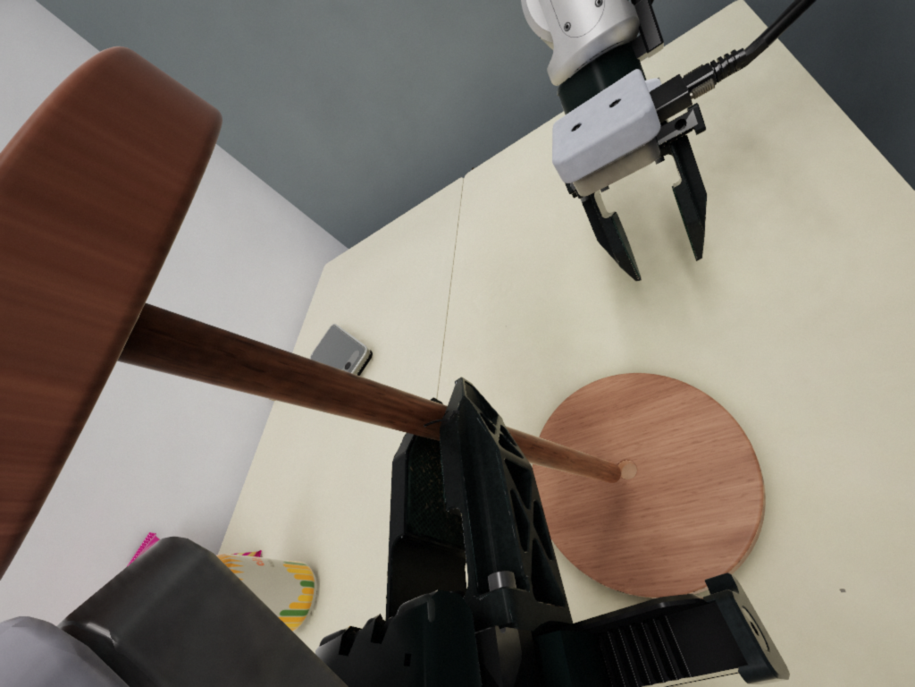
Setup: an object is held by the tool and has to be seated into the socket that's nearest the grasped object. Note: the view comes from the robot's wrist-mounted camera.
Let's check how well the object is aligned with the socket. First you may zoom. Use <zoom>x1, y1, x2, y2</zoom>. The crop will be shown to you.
<zoom>560, 420, 670, 530</zoom>
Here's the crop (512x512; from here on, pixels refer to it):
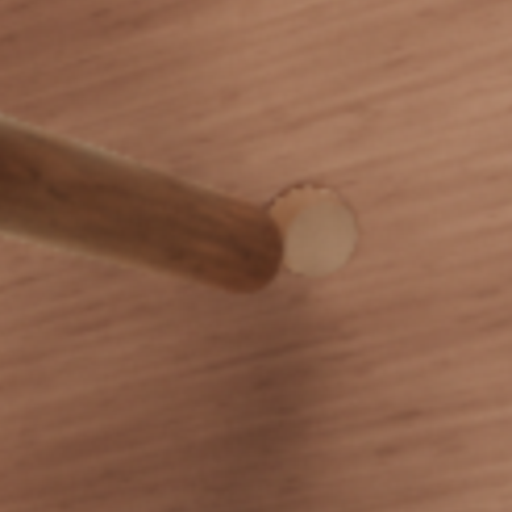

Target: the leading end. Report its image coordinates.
(238, 245)

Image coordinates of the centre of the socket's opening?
(308, 229)

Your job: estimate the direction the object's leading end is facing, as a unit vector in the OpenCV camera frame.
[0.66, 0.34, 0.67]

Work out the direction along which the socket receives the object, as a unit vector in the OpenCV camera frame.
[0.61, 0.47, 0.64]

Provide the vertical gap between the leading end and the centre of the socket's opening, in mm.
35.7

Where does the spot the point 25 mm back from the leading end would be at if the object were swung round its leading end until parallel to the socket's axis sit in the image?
(167, 194)

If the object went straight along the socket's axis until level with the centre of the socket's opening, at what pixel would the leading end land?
(324, 307)

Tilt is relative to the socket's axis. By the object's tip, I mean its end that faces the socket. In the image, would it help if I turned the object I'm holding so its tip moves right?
No

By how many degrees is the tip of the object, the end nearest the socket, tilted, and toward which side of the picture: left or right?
5° to the right

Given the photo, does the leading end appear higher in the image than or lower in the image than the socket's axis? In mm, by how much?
10.9 mm lower

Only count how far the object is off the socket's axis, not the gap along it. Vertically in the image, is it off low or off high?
Low

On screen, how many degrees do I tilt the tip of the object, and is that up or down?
7°, down
